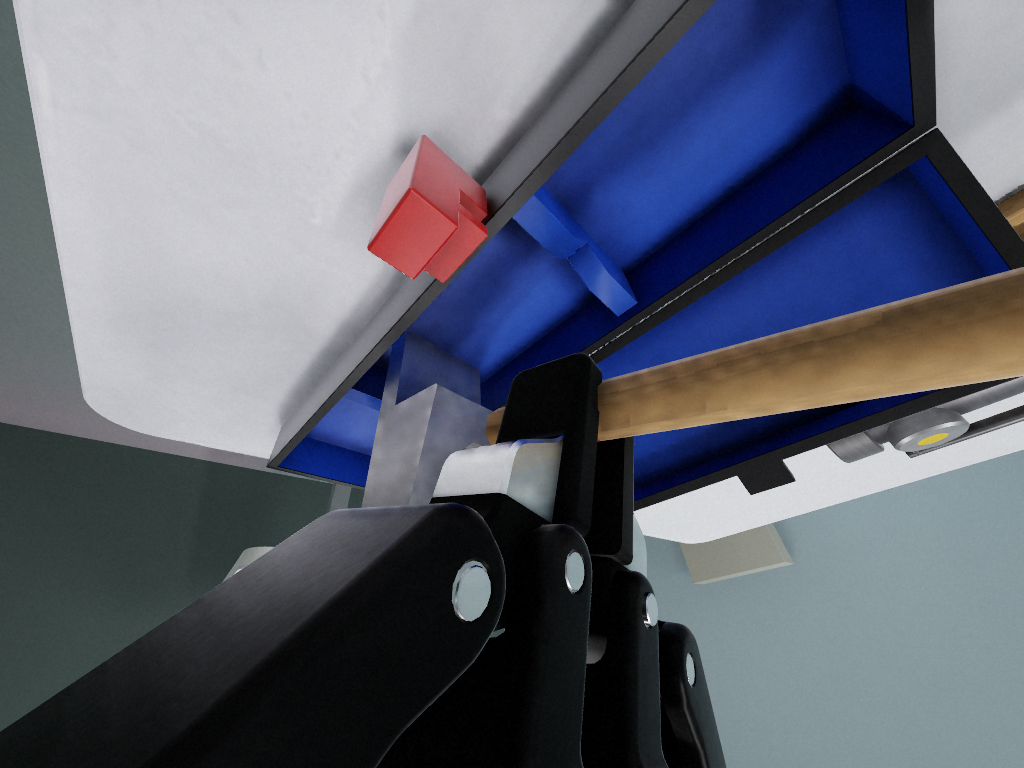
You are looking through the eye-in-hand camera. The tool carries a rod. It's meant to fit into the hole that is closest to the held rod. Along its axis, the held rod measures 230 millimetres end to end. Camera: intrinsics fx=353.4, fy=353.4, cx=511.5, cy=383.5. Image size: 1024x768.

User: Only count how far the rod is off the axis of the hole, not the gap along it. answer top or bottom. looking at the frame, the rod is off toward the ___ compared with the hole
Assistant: top

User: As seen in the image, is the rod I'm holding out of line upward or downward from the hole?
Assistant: upward

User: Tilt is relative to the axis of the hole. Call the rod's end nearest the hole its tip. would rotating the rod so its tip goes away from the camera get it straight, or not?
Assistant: yes

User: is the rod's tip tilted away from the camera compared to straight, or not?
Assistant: no

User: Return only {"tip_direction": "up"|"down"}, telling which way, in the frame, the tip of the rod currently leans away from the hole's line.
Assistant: {"tip_direction": "up"}
